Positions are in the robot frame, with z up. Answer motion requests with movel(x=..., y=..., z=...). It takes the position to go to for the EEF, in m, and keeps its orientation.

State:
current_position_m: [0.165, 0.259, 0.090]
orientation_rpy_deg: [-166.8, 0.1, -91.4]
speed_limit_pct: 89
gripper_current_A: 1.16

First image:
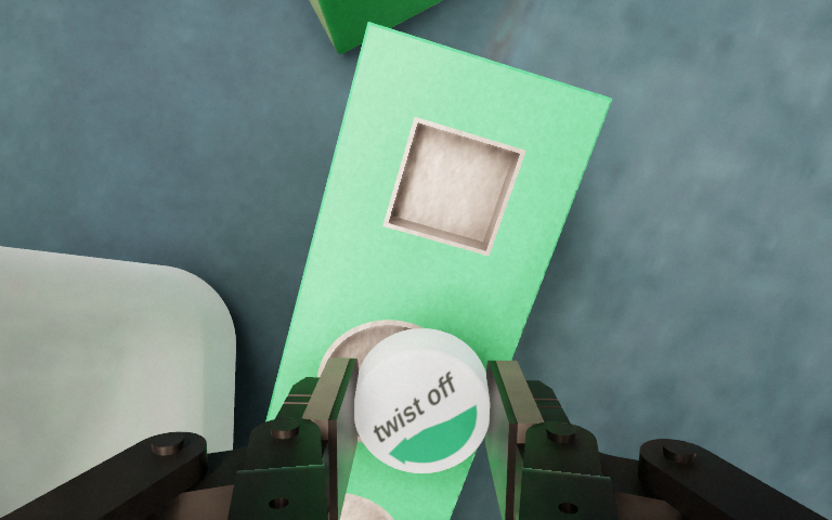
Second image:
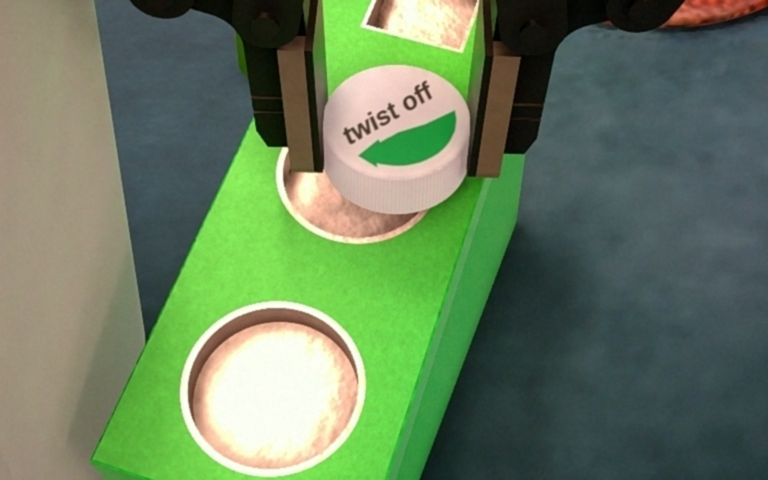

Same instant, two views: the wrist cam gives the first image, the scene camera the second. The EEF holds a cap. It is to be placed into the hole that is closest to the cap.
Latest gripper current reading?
1.16 A
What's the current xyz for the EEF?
[0.165, 0.259, 0.090]
